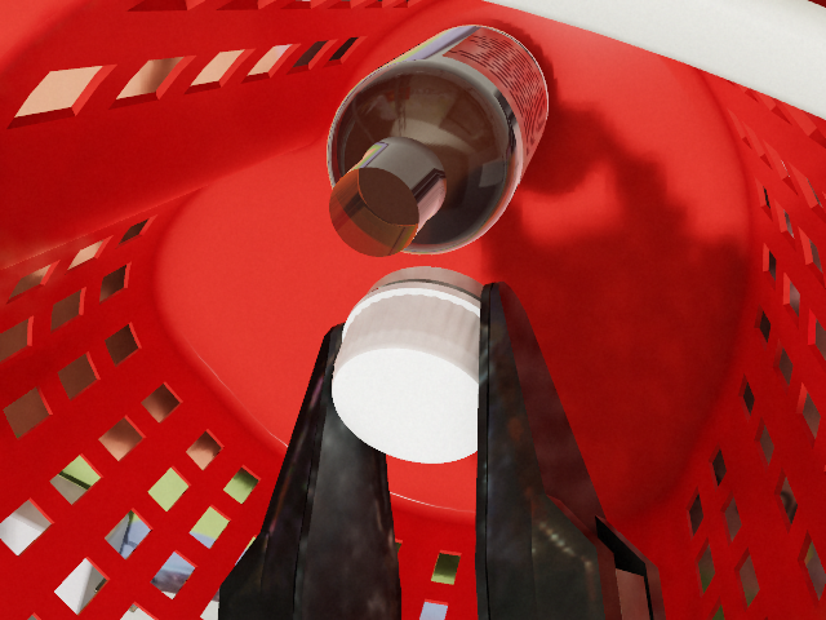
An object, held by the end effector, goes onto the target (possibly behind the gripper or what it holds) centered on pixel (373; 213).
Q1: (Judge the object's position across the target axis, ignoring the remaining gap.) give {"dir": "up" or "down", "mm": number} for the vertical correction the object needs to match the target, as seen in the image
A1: {"dir": "up", "mm": 9}
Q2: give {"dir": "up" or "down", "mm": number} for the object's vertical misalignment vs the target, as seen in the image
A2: {"dir": "down", "mm": 9}
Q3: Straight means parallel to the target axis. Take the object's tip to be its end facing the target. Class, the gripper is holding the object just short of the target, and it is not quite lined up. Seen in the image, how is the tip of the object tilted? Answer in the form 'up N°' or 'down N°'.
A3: up 14°
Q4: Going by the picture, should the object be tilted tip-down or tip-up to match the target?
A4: tip-down
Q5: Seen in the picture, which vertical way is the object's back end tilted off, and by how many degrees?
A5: Down, 14°
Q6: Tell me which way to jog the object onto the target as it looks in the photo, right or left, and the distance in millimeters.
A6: Left, 14 millimeters
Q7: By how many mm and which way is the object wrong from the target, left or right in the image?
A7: 14 mm right
